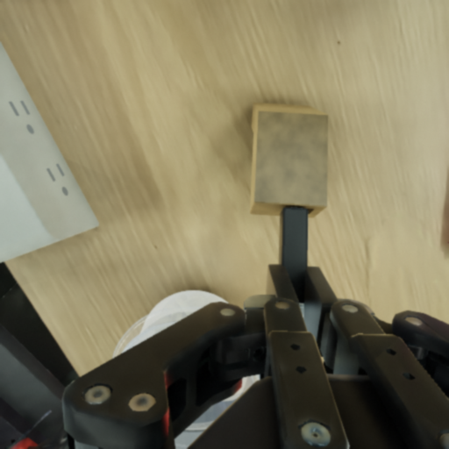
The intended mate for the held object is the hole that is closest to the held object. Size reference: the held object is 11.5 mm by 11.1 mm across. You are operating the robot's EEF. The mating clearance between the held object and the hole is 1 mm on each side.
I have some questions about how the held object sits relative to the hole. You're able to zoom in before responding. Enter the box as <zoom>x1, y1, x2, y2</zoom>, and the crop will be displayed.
<zoom>220, 190, 340, 310</zoom>
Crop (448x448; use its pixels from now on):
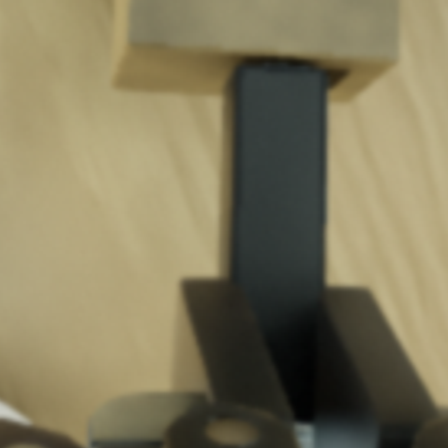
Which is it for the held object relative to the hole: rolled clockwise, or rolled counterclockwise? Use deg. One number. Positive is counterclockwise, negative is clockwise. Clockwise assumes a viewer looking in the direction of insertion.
1
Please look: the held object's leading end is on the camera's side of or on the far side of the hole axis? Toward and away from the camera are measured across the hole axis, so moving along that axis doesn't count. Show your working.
Leading end at (274, 73), hole at (288, 78)
Gap along the axis ≈ 1.1 mm
Pushed straight in, it lands at (274, 64)
Its miss has a component of 13.4 px towards the camera
Scale that way ≈ 1.79 px/mm
Offset = 13.4 / 1.79 = 7.5 mm
=> camera's side
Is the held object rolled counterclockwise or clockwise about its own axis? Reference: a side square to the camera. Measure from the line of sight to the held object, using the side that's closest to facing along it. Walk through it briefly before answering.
Across its leading end, its midline runs from (228, 70) to (320, 75)
Square to the camera, that would run from (228, 72) to (321, 73)
So it's rolled about 10° clockwise
=> clockwise
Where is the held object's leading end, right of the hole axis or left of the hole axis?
left
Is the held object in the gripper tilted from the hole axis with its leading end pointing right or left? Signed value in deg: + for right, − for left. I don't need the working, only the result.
0
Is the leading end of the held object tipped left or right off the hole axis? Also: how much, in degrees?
0 deg
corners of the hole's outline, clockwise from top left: (244, 63), (353, 69), (329, 91), (227, 85)
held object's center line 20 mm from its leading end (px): (271, 236)
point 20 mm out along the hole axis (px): (284, 234)
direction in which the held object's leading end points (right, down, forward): [0.05, -0.98, 0.18]
